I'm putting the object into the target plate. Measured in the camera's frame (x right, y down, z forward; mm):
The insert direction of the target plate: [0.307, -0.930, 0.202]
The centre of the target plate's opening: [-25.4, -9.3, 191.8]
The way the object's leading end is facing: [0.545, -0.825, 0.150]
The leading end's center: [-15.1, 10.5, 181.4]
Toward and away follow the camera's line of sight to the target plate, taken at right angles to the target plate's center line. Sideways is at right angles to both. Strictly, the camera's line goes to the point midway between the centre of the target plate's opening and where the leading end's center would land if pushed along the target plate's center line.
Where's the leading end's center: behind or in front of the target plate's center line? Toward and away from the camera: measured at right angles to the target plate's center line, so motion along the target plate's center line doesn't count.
In front

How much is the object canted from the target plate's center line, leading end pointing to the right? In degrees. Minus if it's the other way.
15

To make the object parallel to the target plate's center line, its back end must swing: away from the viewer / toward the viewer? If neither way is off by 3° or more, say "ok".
Toward

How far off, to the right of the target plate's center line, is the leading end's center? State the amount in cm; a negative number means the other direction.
1.5
